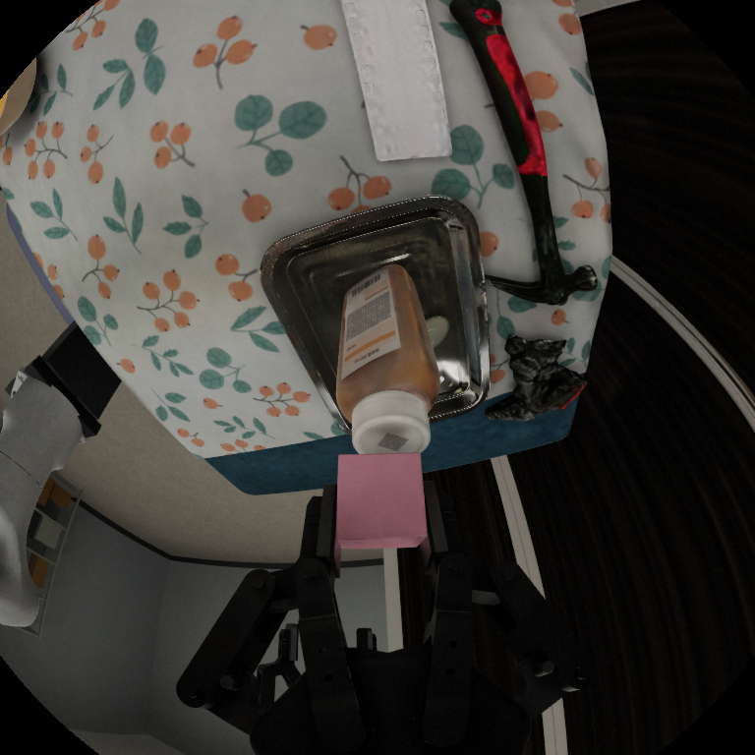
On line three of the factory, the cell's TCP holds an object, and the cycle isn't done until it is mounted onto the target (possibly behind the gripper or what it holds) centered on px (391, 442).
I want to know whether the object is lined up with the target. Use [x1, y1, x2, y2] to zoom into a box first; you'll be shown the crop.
[280, 340, 500, 560]
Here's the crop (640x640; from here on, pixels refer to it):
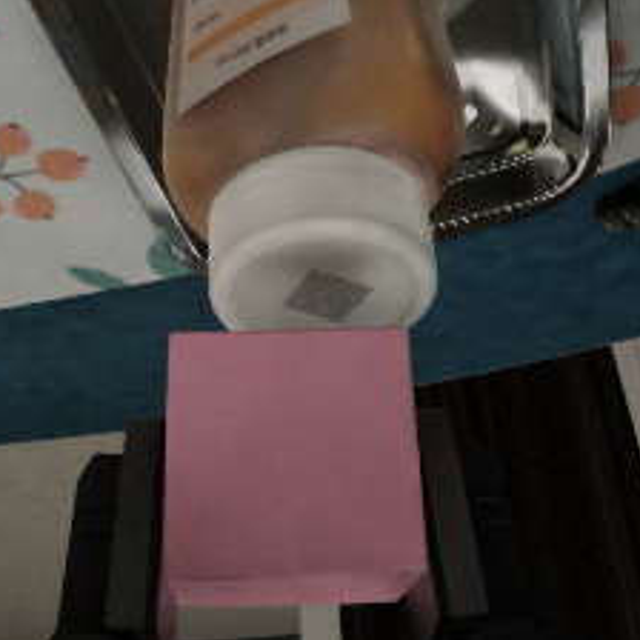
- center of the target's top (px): [324, 298]
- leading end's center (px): [285, 369]
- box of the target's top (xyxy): [209, 224, 438, 359]
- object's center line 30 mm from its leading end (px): [290, 553]
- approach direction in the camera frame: [-0.04, -0.68, 0.73]
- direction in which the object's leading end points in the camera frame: [-0.02, -0.80, 0.61]
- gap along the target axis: 18 mm
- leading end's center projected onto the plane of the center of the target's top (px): [281, 278]
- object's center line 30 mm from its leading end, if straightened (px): [293, 543]
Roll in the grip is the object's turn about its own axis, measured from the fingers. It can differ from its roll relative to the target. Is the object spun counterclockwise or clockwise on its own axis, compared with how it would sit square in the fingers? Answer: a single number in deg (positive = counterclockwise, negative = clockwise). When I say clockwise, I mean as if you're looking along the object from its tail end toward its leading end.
0
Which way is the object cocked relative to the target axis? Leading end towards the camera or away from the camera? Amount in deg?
towards, 10 degrees
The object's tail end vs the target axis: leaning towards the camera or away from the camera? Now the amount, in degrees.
away, 10 degrees
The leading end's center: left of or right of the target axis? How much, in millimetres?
left, 7 mm
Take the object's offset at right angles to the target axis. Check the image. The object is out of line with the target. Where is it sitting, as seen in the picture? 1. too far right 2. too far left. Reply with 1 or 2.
2
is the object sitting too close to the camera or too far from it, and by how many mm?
too close to the camera, 7 mm
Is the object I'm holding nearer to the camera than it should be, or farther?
It's nearer than it should be.
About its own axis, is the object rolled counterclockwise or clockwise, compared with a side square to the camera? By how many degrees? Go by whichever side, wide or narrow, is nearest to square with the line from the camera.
clockwise, 1 degree
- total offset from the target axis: 10 mm
